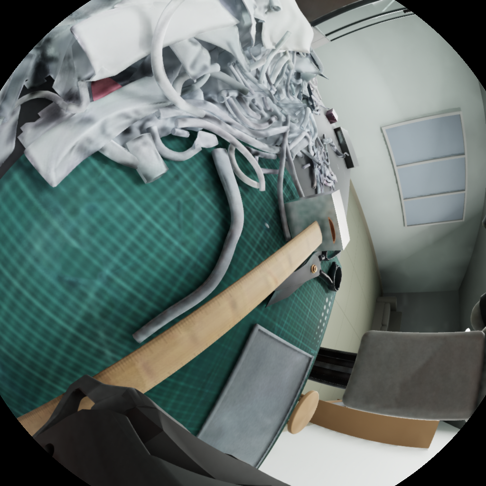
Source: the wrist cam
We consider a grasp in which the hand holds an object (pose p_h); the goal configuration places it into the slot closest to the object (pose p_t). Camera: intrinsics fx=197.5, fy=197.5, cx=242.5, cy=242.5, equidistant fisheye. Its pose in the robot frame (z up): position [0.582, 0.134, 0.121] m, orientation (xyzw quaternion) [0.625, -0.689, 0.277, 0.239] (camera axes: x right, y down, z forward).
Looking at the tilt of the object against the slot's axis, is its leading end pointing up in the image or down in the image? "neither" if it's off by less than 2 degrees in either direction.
Up
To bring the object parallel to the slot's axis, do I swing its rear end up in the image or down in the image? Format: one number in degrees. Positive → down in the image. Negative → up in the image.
-3
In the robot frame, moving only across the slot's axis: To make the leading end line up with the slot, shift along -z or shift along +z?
+z
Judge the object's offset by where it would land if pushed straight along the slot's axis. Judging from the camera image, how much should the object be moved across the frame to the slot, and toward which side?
10.1 mm toward the right
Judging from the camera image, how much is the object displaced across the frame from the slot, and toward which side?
10.1 mm toward the left
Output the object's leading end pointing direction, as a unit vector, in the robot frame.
[0.35, -0.94, 0.05]
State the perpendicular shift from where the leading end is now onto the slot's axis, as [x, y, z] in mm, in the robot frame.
[-5.3, -1.7, 8.5]
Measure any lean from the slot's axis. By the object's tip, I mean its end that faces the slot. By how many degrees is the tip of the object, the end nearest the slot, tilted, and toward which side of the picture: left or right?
2° to the right
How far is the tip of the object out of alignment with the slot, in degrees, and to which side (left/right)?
2 degrees, right
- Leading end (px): (319, 231)
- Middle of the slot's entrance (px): (332, 230)
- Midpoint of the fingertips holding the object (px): (96, 398)
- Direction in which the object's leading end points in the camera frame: [0.68, -0.41, 0.60]
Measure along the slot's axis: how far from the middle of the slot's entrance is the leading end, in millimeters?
Can't tell exactly at this size: roughly 2 to 27 mm. A closer look would help.
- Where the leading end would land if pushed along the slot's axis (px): (325, 226)
